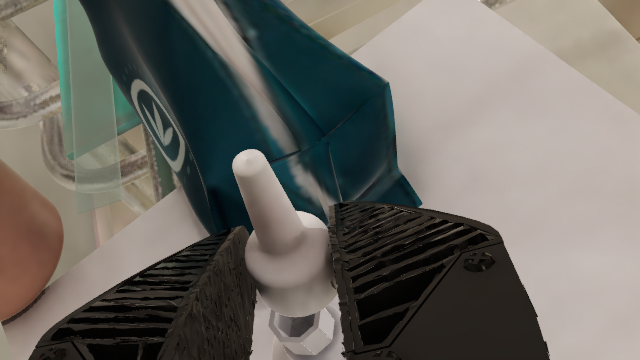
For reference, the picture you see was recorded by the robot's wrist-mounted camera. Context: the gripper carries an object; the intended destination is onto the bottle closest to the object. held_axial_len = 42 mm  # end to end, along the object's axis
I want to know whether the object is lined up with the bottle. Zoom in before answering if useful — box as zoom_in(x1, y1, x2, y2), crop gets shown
zoom_in(210, 0, 570, 360)
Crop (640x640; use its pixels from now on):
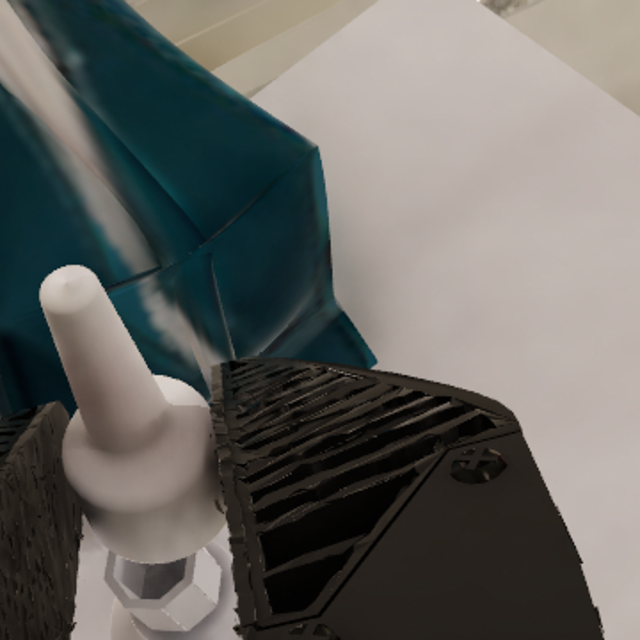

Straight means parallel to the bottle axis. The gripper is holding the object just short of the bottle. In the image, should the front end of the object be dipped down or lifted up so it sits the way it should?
up

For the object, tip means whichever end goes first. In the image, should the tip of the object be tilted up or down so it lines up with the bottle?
up

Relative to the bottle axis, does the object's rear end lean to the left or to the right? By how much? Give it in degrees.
6.4° right

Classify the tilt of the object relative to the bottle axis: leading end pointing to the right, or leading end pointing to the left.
Left
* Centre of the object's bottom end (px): (163, 497)
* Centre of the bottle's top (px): (150, 561)
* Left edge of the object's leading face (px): (89, 502)
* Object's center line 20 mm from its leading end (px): (123, 408)
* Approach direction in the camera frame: [0.32, 0.48, 0.81]
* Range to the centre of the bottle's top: 18.3 cm
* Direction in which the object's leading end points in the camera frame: [0.21, 0.61, 0.76]

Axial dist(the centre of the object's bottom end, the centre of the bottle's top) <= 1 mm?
No
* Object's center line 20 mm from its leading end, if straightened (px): (102, 432)
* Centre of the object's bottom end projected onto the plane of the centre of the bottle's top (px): (224, 561)
